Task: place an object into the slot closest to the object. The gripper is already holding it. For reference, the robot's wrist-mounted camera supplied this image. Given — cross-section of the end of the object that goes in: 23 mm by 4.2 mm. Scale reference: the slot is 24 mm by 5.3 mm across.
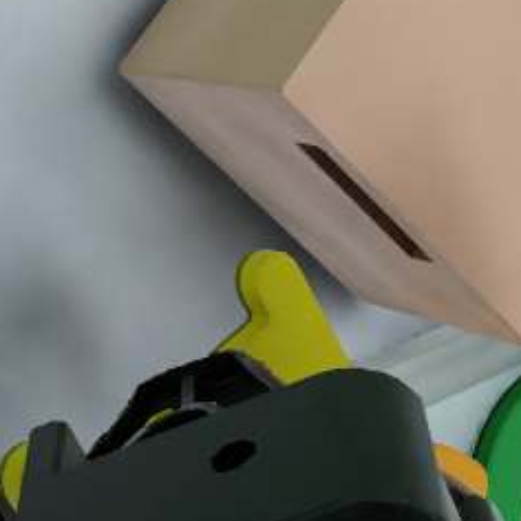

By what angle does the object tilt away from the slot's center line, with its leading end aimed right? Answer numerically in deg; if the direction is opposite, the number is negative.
12
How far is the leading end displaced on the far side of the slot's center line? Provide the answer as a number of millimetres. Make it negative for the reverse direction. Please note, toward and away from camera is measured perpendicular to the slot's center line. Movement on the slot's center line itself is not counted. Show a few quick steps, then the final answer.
Leading end at (319, 317), slot at (366, 204)
Gap along the axis ≈ 14.9 mm
Pushed straight in, it lands at (385, 218)
Its miss has a component of 1.0 px farther from the camera
Scale that way ≈ 2.31 px/mm
Offset = 1.0 / 2.31 = 0.4 mm
Answer: 0.4
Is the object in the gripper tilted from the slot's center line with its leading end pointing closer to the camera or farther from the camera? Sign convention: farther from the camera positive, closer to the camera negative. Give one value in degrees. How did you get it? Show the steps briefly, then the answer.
If it were straight, the object would be seen about 78° from end-on
It's seen about 60° from end-on
Its back end leans 78 - 60 = 18° closer to the camera, so its leading end points farther from the camera
Answer: 18
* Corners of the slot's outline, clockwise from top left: (294, 142), (319, 146), (436, 264), (410, 257)
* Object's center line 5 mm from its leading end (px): (292, 341)
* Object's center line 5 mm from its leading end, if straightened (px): (296, 351)
